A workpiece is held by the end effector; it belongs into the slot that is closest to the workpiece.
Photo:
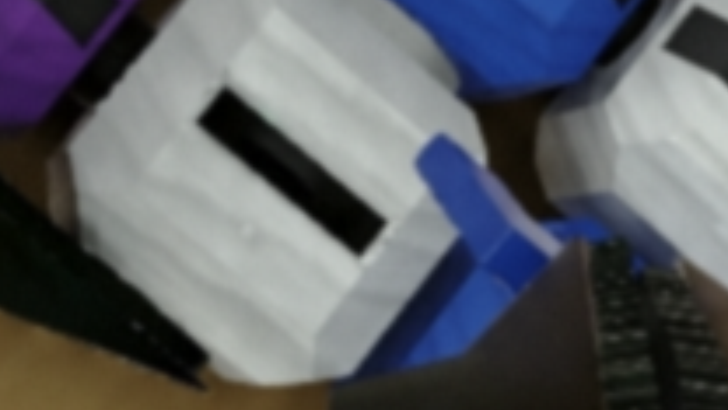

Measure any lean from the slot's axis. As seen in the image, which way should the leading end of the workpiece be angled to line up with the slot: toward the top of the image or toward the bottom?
bottom

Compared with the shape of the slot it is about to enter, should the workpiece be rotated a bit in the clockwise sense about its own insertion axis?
Yes

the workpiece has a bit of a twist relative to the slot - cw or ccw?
ccw

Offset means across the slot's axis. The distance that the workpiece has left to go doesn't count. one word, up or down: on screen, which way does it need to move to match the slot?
up

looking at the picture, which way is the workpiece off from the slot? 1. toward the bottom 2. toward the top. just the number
1

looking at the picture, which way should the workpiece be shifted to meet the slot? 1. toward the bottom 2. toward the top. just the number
2

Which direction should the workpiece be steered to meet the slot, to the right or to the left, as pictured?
It should be steered to the left.
